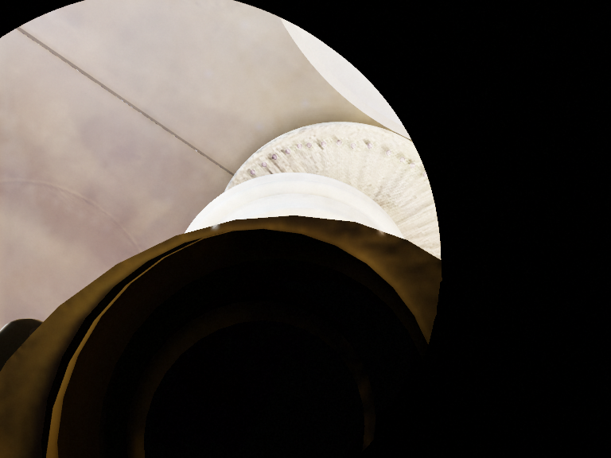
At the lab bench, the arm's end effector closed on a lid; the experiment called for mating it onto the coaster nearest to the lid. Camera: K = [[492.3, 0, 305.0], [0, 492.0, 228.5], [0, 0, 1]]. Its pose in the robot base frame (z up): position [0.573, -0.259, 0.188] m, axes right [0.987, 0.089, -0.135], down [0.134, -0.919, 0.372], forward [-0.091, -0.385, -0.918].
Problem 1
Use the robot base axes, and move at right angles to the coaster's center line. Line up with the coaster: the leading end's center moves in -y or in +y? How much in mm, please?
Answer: 7.8 mm +y
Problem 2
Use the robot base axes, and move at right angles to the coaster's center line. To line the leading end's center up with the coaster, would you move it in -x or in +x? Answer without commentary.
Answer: +x
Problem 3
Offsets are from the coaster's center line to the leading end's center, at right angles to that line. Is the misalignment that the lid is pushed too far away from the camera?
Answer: Yes
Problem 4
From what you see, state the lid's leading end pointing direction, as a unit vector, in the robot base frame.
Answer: [-0.18, -0.12, -0.98]
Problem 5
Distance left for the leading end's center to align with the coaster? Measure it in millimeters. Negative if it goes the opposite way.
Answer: -12.8
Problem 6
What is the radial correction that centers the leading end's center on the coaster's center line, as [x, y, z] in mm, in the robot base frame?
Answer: [13.9, 7.8, 0.0]
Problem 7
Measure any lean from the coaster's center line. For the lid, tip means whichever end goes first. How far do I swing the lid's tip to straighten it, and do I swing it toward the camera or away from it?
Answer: 8°, toward the camera
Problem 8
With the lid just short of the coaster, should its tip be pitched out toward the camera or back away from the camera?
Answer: Out toward the camera
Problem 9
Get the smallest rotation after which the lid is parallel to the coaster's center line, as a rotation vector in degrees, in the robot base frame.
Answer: [7, -10, 0]
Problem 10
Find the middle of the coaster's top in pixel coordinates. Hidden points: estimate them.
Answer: x=338, y=255
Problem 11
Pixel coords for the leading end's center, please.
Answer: x=293, y=295
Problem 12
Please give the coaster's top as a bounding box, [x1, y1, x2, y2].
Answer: [212, 124, 472, 361]
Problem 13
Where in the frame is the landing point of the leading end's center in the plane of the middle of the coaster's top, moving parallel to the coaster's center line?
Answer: x=302, y=267
